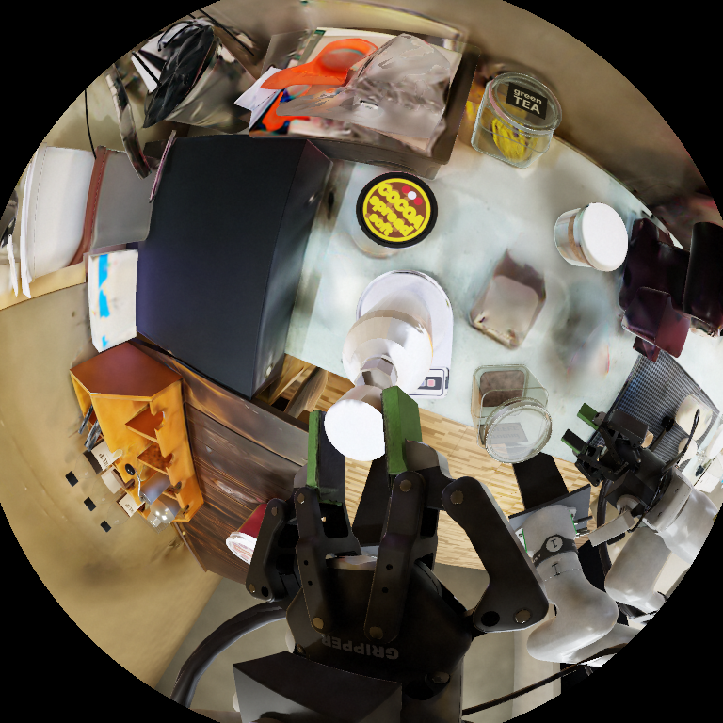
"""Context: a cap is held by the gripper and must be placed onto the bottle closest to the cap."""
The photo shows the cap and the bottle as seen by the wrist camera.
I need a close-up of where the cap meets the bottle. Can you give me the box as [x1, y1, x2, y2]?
[310, 330, 450, 470]
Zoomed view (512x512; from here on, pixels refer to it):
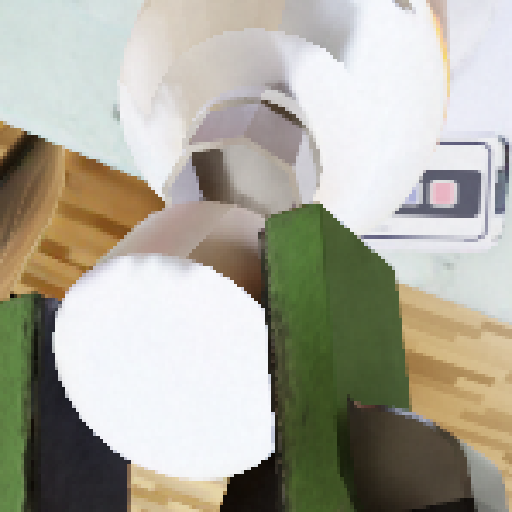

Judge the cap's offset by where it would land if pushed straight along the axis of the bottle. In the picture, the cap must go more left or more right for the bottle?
More left

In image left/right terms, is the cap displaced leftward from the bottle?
No

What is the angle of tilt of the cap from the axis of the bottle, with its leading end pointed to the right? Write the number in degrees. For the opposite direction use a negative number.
9

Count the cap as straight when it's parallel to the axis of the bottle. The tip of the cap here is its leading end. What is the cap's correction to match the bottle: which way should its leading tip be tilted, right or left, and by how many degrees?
Left, 9 degrees

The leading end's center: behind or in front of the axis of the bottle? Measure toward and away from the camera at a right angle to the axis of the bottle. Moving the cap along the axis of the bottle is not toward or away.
in front
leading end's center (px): (217, 309)
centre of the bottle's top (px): (233, 204)
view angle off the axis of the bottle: 29 degrees
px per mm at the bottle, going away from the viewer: 4.8
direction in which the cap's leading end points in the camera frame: [0.36, -0.27, 0.89]
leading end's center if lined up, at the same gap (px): (179, 335)
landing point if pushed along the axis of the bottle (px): (264, 181)
